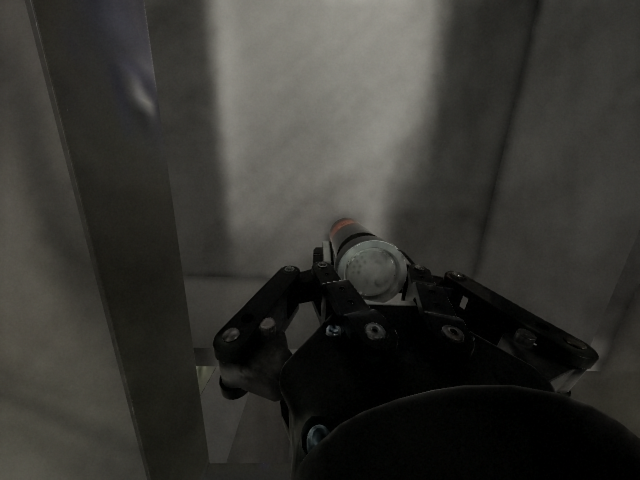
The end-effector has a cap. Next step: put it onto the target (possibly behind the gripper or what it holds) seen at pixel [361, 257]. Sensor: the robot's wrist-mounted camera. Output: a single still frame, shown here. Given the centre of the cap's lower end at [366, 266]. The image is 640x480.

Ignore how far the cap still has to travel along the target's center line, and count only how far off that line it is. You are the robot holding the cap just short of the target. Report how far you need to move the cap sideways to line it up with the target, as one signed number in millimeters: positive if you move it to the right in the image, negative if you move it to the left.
+4.4 mm

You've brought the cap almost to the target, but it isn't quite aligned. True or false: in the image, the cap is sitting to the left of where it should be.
True

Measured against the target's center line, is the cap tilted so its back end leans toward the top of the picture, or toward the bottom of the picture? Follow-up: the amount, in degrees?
0 degrees

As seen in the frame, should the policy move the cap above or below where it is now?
Below

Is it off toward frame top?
Yes
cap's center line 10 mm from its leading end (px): [370, 272]
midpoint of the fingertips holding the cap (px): [355, 252]
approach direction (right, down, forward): [-0.02, -0.25, 0.97]
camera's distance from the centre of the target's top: 16.9 cm
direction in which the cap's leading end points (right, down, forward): [-0.02, -0.25, 0.97]
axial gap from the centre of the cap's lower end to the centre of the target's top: 33.6 mm
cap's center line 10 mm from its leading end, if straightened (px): [370, 272]
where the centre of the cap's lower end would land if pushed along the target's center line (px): [356, 250]
